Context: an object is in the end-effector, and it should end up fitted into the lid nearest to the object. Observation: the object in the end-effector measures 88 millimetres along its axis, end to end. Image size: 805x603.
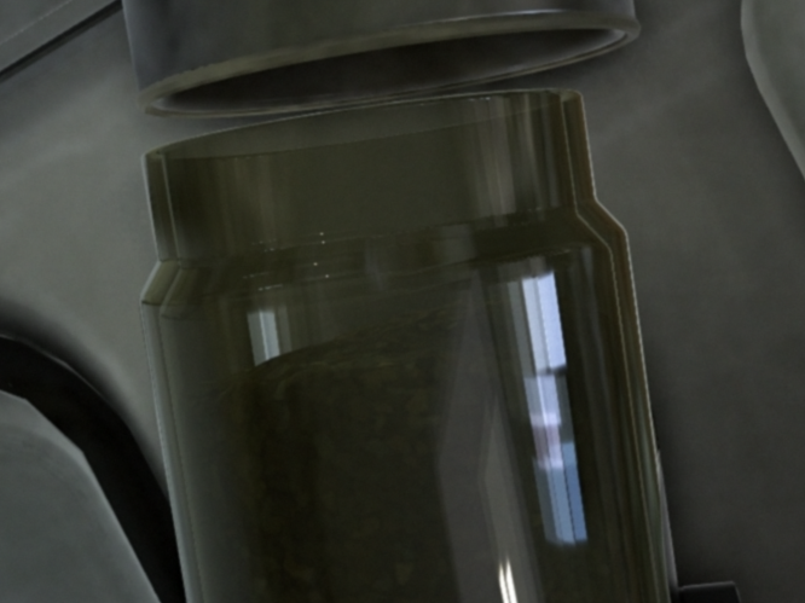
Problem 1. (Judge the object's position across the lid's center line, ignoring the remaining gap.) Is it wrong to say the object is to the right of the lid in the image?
Yes

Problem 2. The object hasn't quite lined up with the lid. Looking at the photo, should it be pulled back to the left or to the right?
It should be pulled back to the right.
